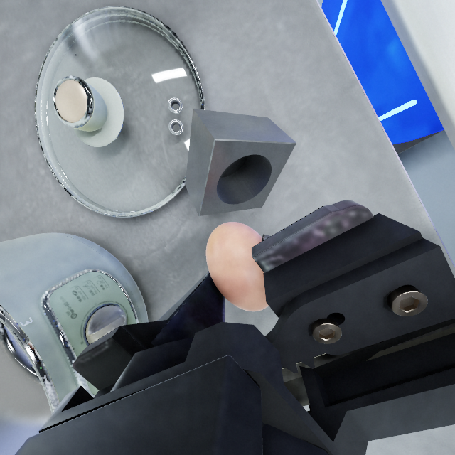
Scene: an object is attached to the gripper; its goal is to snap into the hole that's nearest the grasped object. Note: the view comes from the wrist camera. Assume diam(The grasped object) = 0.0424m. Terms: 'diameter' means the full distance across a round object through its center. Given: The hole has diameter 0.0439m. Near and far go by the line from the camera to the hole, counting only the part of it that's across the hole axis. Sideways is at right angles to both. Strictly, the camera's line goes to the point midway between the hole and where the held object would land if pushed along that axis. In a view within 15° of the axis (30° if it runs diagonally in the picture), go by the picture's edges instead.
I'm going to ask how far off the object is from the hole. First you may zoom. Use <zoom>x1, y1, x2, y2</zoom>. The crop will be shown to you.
<zoom>70, 140, 290, 360</zoom>
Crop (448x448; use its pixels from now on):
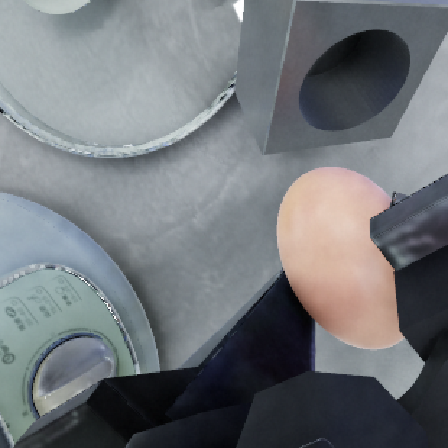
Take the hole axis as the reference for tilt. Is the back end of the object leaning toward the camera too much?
No
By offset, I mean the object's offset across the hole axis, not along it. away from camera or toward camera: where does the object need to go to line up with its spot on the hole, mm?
toward camera, 5.6 mm
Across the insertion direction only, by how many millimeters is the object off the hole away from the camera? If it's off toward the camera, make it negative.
+5.6 mm
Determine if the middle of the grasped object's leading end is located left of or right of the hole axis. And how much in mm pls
left, 30.1 mm
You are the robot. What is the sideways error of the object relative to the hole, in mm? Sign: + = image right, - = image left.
-30.1 mm
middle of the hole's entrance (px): (355, 86)
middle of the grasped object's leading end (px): (309, 175)
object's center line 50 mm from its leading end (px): (378, 310)
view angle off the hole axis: 50 degrees
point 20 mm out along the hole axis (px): (382, 124)
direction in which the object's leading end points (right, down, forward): [-0.43, -0.83, 0.35]
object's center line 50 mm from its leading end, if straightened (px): (376, 307)
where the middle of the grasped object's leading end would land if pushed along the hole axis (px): (290, 138)
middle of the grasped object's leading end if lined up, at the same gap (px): (380, 121)
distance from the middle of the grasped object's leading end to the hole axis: 30.7 mm
